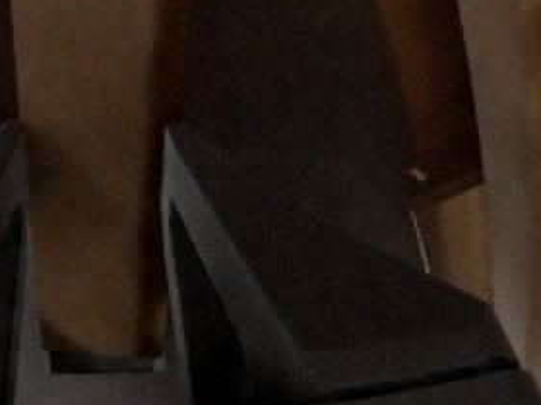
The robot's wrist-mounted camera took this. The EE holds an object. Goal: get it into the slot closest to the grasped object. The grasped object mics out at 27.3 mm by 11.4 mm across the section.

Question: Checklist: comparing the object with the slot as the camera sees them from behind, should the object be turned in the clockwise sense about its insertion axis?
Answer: No
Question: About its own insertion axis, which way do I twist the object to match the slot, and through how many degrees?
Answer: Counterclockwise, through 8 degrees.
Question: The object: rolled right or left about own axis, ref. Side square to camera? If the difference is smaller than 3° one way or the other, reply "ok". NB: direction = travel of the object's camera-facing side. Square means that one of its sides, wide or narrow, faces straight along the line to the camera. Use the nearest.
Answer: Left
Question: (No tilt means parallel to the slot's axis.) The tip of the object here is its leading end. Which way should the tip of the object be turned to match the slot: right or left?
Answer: Left
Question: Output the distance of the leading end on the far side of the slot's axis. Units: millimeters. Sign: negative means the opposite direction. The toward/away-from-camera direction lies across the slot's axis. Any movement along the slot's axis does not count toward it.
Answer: -1
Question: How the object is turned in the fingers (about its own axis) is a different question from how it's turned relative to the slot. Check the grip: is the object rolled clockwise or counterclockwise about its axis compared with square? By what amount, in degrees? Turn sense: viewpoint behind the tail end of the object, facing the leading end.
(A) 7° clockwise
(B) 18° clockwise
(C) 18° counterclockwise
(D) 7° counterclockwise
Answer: A
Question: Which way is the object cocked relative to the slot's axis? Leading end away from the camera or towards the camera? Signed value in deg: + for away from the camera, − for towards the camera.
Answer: -10
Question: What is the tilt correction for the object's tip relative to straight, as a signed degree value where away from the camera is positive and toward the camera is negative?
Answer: +10°
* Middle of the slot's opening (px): (105, 350)
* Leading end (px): (104, 335)
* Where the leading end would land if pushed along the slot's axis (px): (103, 352)
